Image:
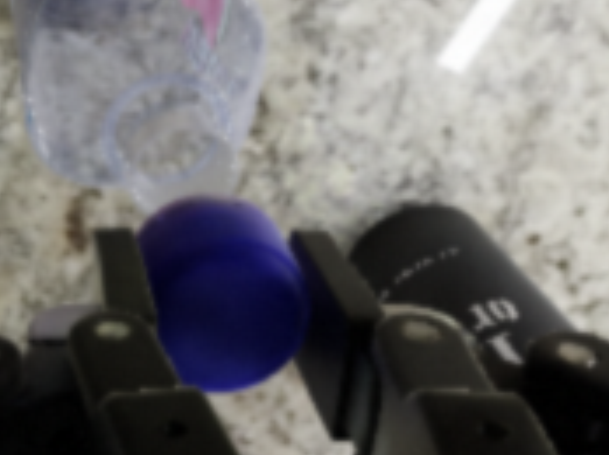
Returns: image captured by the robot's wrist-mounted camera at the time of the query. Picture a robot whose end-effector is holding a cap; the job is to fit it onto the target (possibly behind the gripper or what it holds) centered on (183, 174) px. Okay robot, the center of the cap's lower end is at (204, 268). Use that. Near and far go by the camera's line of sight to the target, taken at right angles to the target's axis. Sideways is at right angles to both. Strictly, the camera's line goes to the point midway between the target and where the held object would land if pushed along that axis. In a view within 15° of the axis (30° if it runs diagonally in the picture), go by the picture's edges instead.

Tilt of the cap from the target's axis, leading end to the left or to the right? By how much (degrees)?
Right, 1°
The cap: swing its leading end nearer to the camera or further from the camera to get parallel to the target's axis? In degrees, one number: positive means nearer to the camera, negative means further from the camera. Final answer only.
9
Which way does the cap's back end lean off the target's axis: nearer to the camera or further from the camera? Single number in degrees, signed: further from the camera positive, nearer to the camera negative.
-9
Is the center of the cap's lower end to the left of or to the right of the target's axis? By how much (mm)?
Left, 3 mm
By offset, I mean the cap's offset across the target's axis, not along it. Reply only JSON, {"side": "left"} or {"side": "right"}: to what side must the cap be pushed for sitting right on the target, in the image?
{"side": "right"}
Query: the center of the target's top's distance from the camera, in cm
20.4 cm
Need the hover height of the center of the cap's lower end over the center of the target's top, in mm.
36 mm
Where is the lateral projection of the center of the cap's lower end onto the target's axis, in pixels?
(222, 263)
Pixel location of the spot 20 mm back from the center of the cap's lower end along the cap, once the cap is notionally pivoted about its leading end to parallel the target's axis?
(231, 334)
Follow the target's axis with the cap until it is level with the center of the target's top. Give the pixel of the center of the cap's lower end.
(168, 178)
